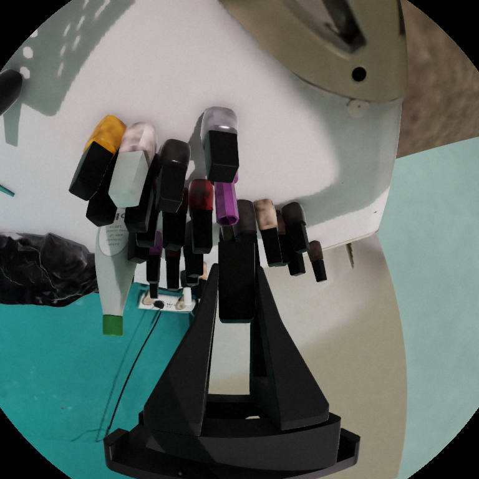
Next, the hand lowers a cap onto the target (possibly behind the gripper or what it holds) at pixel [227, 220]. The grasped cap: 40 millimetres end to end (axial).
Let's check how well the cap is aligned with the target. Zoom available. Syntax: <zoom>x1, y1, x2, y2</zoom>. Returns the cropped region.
<zoom>140, 130, 350, 340</zoom>
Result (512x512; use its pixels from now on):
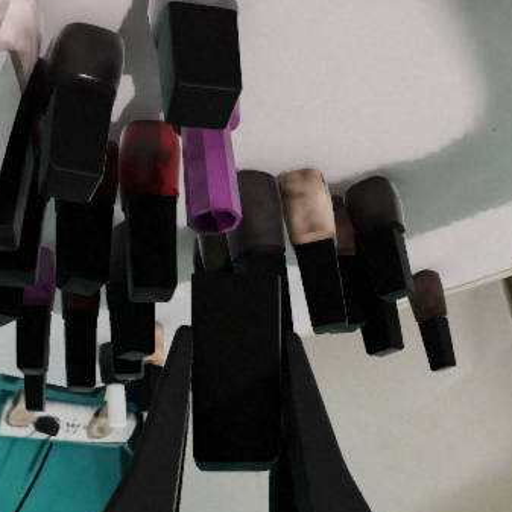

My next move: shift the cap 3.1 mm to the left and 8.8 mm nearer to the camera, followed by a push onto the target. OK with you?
Not yet. That move goes the wrong way. Tilt the cap's tail end 6 deg to the right and 7 deg further from the camera, pivoting on its leading end. Shift the cap 3.1 mm to the left and 8.8 mm further from the camera. Then guide it straight on.

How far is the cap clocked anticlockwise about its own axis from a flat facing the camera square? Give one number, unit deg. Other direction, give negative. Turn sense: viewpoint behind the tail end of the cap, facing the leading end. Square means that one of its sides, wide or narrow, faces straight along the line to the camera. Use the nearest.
-2

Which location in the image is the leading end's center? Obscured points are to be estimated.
(234, 294)

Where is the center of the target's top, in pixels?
(214, 221)

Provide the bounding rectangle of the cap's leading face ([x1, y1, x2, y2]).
[190, 271, 280, 313]

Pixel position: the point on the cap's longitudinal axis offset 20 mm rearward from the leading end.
(234, 375)

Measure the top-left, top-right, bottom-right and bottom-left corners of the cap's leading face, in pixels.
(190, 271), (280, 273), (272, 313), (194, 312)

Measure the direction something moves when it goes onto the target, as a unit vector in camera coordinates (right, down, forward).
[-0.12, -0.90, 0.42]

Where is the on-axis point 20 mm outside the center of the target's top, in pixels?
(221, 289)

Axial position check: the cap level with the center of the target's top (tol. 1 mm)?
No

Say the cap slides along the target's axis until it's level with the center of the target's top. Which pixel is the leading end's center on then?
(223, 203)

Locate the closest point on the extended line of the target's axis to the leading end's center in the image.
(223, 308)

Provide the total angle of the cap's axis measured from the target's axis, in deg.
9 deg
